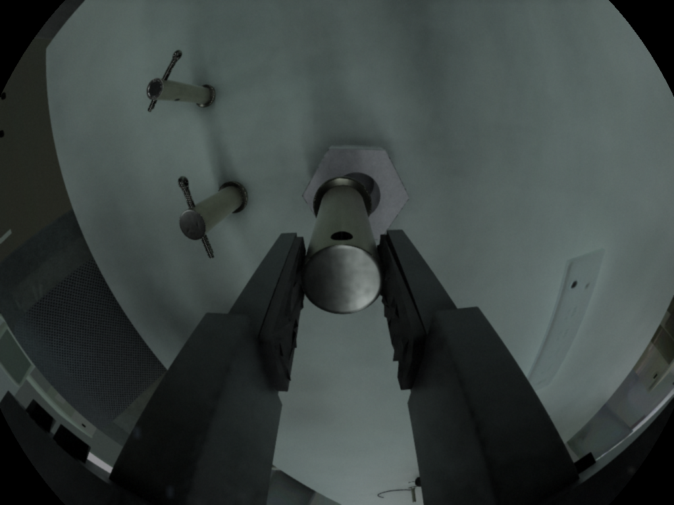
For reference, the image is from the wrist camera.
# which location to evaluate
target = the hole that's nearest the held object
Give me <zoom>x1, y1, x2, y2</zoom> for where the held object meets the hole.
<zoom>240, 150, 420, 330</zoom>
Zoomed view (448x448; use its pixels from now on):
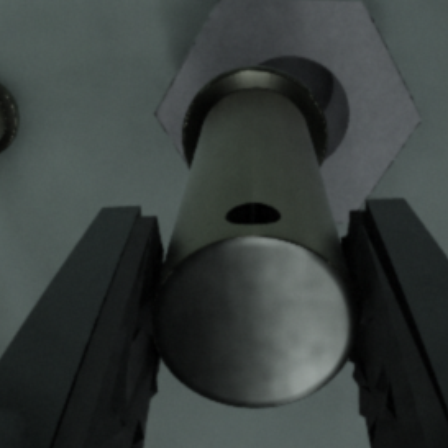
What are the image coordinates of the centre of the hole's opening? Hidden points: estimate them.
(289,114)
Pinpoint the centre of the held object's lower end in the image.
(255,134)
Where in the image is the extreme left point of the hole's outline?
(229,114)
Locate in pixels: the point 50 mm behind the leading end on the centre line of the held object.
(254,258)
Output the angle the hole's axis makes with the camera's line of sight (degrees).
14.2°
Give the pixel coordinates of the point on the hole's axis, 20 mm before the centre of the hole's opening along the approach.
(293,138)
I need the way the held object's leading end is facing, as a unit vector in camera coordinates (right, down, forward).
[0.02, -0.45, 0.89]
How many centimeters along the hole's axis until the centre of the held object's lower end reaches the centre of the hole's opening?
Hard to tell when looking along the axis: about 1.7 to 3.3 cm. A look from the side would settle it.
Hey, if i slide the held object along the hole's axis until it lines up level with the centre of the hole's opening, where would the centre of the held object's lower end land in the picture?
(256,99)
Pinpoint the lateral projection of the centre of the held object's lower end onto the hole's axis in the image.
(296,154)
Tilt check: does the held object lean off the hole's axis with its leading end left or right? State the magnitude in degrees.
Left, 0.6°
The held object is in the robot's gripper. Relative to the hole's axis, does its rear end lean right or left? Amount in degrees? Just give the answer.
Right, 0.6°
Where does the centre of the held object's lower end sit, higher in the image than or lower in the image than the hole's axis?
Higher
